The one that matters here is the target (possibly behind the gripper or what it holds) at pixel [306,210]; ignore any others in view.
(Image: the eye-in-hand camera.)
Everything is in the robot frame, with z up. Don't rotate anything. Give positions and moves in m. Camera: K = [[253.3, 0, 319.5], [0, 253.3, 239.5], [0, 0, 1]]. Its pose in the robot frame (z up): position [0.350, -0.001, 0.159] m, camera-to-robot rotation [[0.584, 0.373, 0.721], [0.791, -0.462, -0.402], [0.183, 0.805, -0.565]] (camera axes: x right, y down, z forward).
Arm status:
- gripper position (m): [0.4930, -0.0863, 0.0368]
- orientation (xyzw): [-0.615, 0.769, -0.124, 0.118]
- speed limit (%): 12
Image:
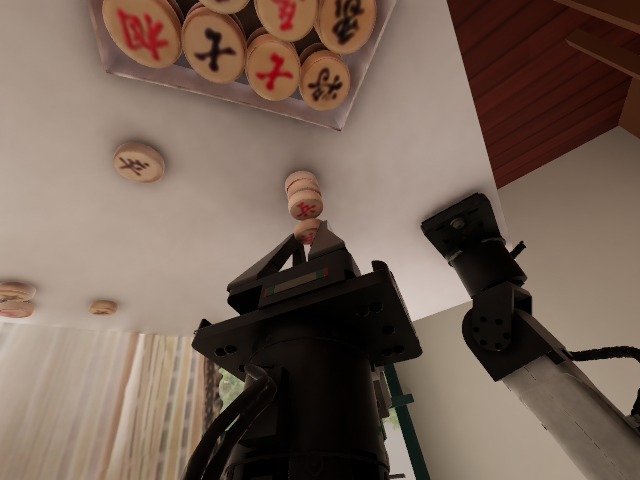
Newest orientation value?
[-0.615, 0.769, -0.124, 0.118]

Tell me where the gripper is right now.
[0.4930, -0.0863, 0.0368]

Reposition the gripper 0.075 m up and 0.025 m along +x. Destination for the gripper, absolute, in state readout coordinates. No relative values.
[0.5180, -0.0863, 0.1118]

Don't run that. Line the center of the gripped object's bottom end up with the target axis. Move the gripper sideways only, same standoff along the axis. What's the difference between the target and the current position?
[-0.0144, 0.0092, 0.0000]
